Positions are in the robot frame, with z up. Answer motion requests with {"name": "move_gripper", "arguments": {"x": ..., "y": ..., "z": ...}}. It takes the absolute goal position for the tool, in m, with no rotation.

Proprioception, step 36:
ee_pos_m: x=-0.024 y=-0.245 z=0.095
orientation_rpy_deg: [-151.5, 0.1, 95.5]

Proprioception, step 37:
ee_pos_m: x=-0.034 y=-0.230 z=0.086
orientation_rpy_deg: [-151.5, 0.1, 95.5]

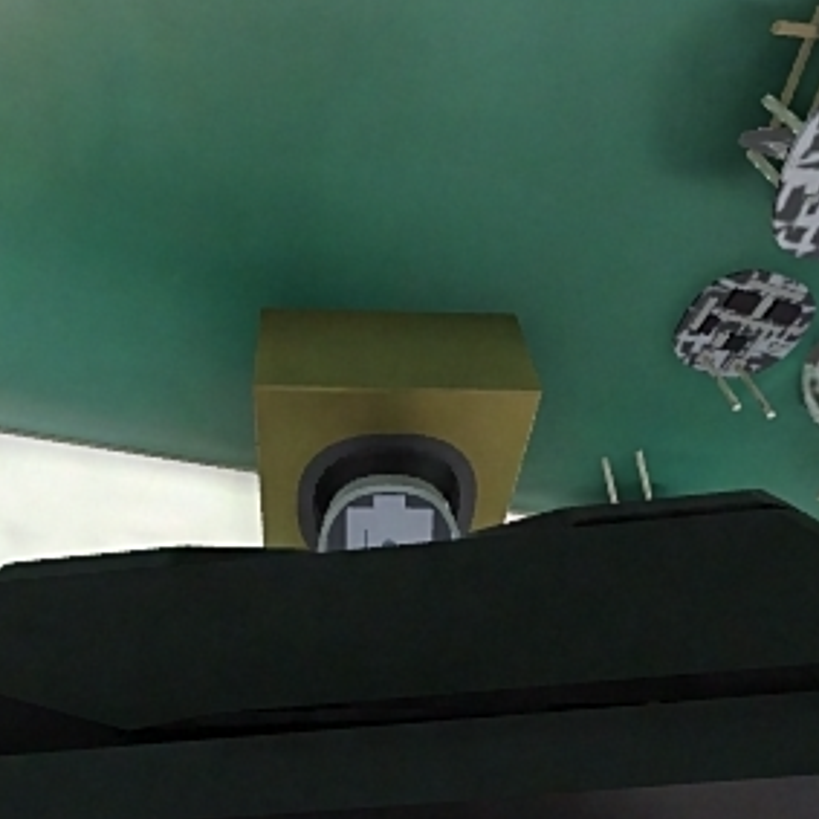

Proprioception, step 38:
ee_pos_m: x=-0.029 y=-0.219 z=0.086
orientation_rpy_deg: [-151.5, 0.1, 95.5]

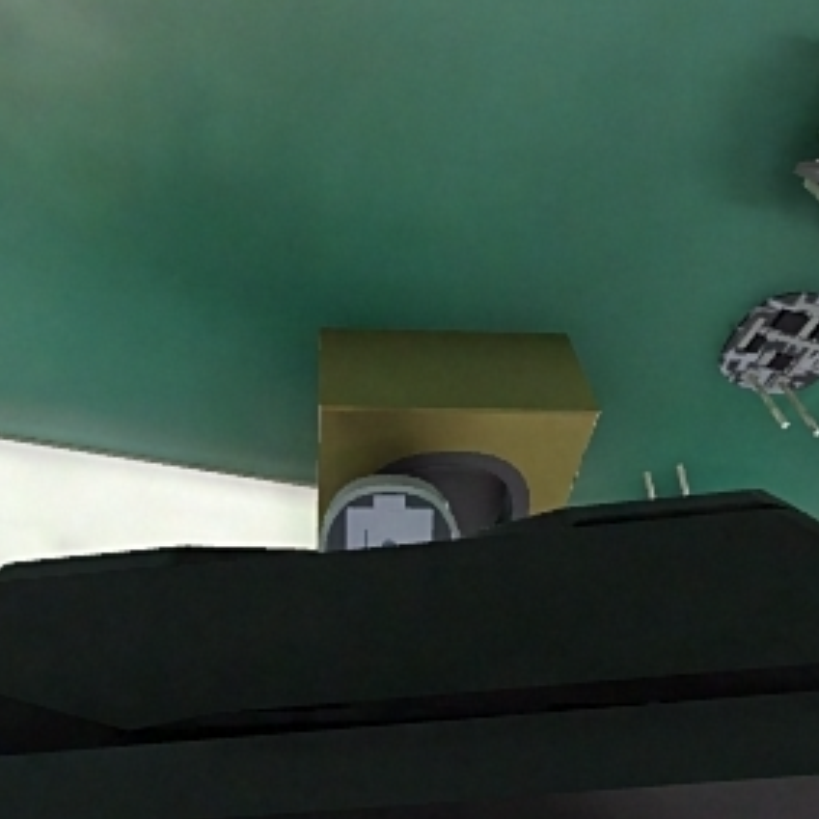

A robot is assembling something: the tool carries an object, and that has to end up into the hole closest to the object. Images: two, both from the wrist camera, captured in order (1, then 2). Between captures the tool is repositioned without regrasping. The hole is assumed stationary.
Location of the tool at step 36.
x=-0.024 y=-0.245 z=0.095
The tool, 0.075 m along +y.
{"name": "move_gripper", "arguments": {"x": -0.029, "y": -0.144, "z": 0.086}}
